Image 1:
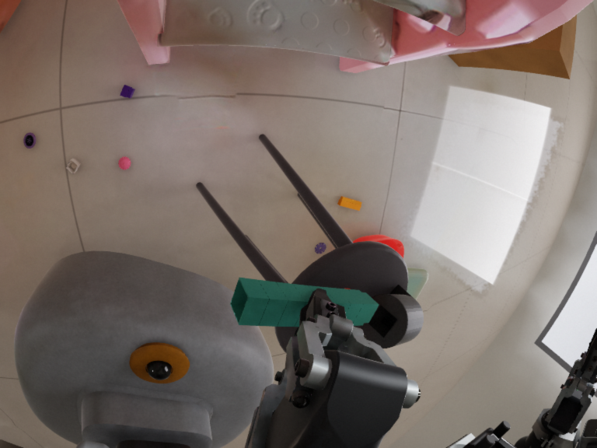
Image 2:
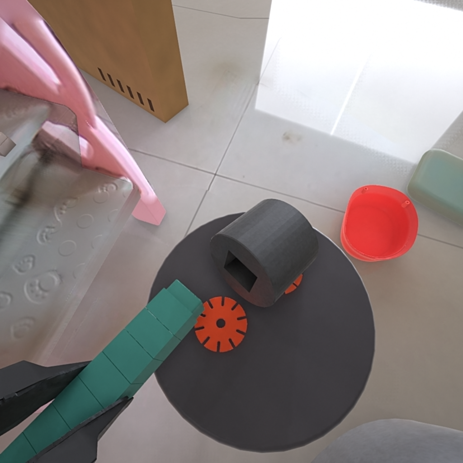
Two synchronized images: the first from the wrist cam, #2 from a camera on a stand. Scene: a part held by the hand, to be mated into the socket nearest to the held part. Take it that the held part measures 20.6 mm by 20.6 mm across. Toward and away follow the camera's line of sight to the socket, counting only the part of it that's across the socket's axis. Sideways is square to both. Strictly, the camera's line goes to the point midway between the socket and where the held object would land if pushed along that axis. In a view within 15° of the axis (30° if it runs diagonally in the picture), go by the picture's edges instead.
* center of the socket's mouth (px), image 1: (382, 321)
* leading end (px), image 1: (367, 307)
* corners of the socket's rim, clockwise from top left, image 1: (380, 304), (397, 319), (383, 337), (368, 323)
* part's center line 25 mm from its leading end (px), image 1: (345, 307)
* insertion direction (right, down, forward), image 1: [0.70, 0.22, 0.68]
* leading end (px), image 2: (191, 294)
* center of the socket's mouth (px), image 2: (239, 272)
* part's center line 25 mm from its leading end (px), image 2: (157, 331)
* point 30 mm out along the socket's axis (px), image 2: (198, 308)
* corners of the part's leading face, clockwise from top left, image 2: (176, 278), (202, 301), (205, 309), (182, 289)
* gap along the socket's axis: 26.0 mm
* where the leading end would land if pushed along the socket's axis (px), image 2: (225, 266)
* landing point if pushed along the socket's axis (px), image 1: (382, 307)
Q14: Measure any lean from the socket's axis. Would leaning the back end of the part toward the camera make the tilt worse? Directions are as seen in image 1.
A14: No
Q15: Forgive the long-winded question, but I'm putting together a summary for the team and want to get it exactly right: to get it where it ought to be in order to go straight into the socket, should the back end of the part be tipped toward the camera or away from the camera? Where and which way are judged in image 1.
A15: Toward
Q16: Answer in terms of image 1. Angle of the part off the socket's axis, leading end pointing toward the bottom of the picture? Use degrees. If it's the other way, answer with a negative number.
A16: +2
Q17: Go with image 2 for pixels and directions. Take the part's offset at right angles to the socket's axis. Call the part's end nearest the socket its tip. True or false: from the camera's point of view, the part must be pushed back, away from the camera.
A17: False
